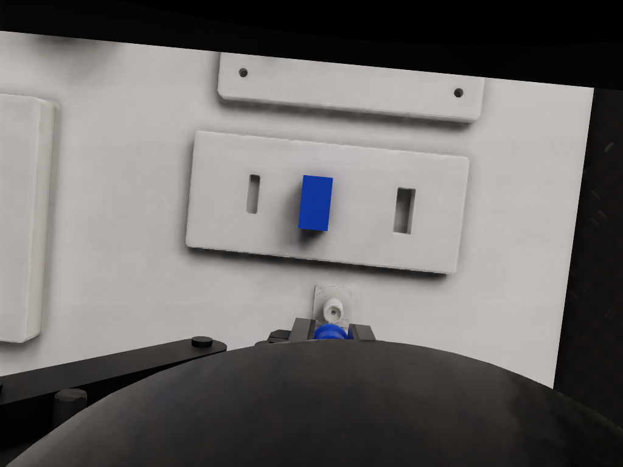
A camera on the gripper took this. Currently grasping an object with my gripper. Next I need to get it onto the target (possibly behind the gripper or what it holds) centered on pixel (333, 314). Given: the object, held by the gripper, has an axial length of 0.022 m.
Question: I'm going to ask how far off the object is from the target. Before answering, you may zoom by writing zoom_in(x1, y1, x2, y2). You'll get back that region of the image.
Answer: zoom_in(280, 290, 380, 390)
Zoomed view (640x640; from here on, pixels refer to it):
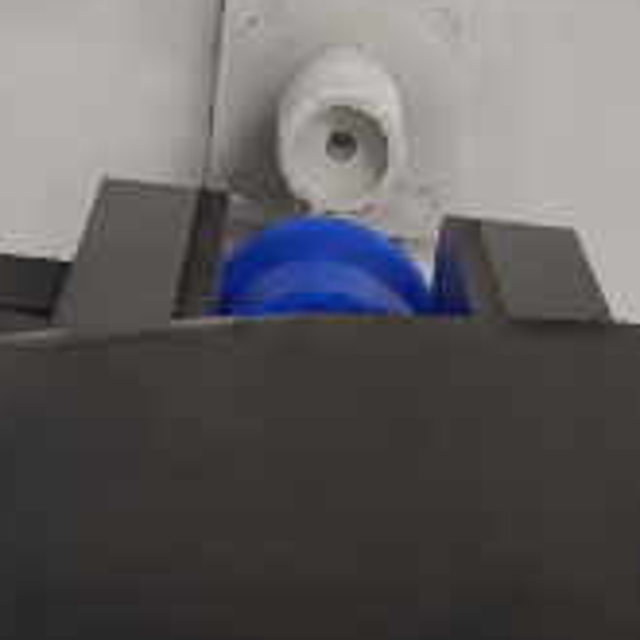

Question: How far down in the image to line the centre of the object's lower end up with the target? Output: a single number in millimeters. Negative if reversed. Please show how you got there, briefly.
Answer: Leading end at (317, 337), target at (341, 154)
Gap along the axis ≈ 32.7 mm
Pushed straight on, it lands at (318, 197)
Its miss has a component of 43.2 px down in the image
Scale that way ≈ 15.33 px/mm
Offset = 43.2 / 15.33 = 2.8 mm
=> -2.8

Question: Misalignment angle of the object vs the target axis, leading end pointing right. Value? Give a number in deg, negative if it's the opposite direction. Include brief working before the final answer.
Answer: Leading end at (317, 337)
10 mm back along its center line: (317, 390)
If it were straight, that would be at (316, 391)
The difference has a component of 1.1 px right
At about 19.33 px/mm, that's 1.1 / 19.33 = 0.1 mm
Its rear end leans asin(0.1 / 10) = 1° that way, so its leading end points left
=> -1

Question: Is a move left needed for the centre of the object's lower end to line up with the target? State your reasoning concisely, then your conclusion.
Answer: Leading end at (317, 337), target at (341, 154)
Gap along the axis ≈ 32.7 mm
Pushed straight on, it lands at (318, 197)
Its miss has a component of 23.0 px left
Scale that way ≈ 15.45 px/mm
Offset = 23.0 / 15.45 = 1.5 mm
=> no
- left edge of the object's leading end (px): (192, 336)
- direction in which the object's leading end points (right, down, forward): [0.03, -0.06, 1.00]
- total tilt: 1°
